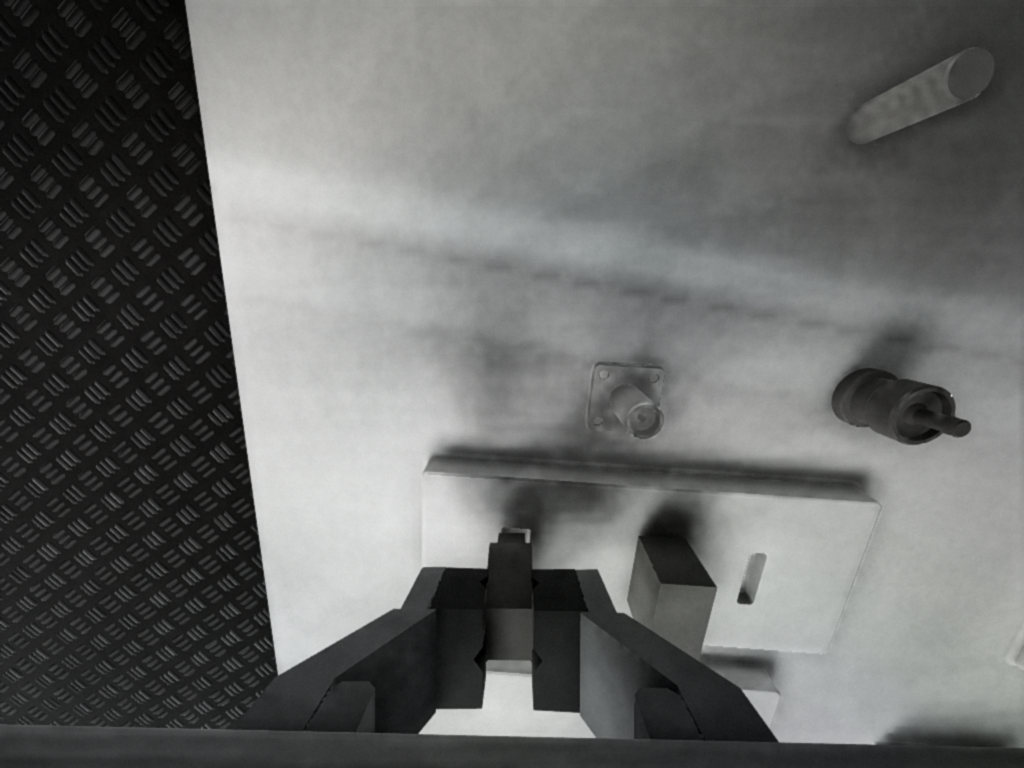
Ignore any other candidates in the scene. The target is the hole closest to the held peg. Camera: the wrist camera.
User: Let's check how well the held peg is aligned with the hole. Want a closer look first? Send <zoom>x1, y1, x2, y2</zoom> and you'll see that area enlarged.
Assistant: <zoom>390, 470, 660, 740</zoom>
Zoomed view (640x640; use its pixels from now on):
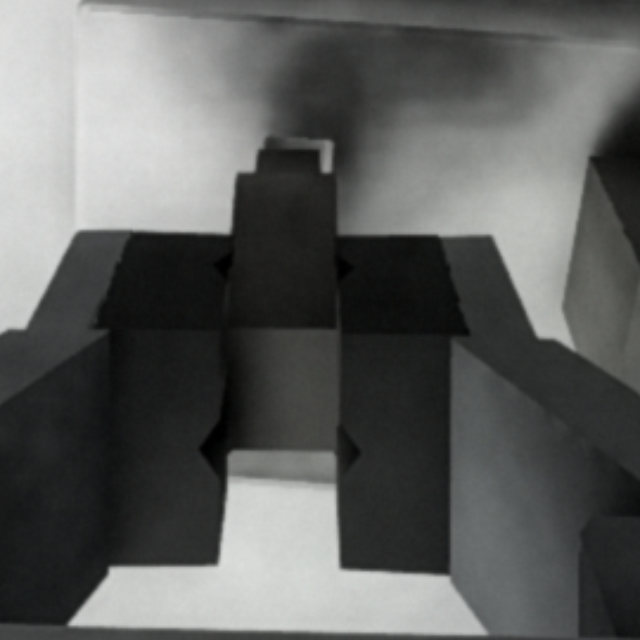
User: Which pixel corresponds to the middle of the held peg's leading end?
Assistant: (289, 233)
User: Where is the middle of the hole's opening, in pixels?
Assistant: (293, 212)
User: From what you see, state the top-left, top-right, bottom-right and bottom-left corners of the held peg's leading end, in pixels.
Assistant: (257, 148), (319, 149), (320, 318), (258, 318)
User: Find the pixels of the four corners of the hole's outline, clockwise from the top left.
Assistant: (265, 136), (333, 141), (320, 285), (255, 280)
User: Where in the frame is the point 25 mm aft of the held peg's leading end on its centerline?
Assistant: (281, 384)
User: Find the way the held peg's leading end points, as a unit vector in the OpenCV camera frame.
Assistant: [0.02, 0.02, 1.00]
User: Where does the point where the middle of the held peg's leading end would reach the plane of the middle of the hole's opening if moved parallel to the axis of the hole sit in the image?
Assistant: (289, 210)
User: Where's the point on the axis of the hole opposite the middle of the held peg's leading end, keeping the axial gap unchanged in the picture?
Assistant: (292, 235)
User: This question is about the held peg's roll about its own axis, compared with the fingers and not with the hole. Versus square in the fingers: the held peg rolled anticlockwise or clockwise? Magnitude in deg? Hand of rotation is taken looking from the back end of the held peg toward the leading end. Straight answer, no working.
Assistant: 0°
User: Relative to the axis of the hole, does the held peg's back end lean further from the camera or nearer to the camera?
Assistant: nearer
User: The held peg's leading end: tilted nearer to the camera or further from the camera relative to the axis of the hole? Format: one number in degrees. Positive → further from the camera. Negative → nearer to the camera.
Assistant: 16
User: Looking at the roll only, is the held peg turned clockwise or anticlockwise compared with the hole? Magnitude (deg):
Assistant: anticlockwise, 4°
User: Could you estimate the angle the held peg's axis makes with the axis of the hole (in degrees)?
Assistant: 16°
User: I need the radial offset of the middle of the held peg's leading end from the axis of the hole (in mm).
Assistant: 0.5 mm
